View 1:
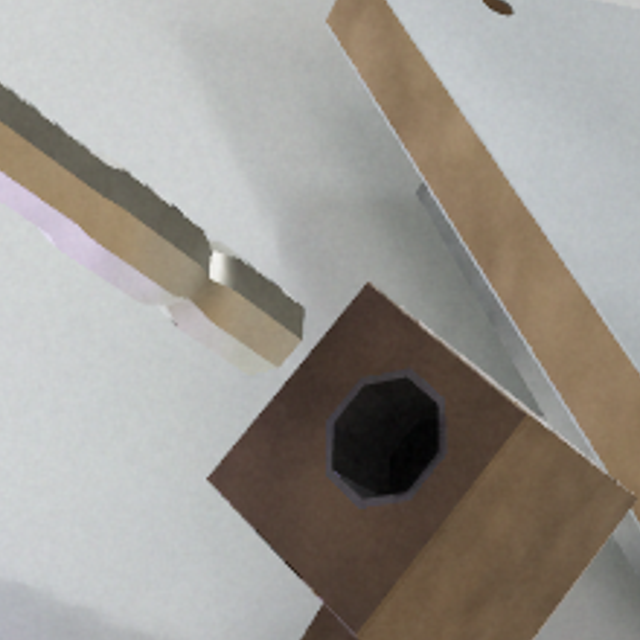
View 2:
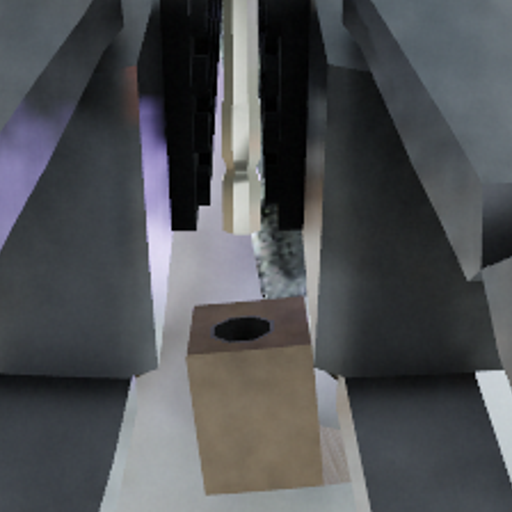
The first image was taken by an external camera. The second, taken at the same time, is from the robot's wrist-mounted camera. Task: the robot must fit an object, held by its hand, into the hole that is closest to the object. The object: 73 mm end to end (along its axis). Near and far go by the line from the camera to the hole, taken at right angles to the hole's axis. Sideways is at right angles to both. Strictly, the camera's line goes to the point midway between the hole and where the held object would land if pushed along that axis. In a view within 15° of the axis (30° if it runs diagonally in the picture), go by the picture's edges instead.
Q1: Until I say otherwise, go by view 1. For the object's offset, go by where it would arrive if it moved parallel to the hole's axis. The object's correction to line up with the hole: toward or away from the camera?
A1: Toward
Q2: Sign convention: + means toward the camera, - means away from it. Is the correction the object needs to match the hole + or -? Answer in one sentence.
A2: The correction is +.
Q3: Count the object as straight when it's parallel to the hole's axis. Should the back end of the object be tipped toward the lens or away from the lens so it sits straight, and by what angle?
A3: Toward the lens, 5°
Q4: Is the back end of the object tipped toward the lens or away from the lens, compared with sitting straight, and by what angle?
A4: Away from the lens, 5°
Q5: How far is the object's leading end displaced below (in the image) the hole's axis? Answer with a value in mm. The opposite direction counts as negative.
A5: -1.8
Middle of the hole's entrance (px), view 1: (385, 437)
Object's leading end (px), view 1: (267, 332)
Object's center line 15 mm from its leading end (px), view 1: (134, 237)
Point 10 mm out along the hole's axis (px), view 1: (324, 400)
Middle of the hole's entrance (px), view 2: (241, 329)
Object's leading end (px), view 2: (241, 228)
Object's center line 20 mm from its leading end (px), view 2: (240, 104)
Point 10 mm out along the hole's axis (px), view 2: (235, 273)
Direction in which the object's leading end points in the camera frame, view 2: [0.01, 0.99, 0.17]
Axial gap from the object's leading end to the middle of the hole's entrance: 18.2 mm
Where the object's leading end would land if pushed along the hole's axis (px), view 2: (252, 332)
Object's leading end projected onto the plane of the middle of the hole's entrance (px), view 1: (383, 408)
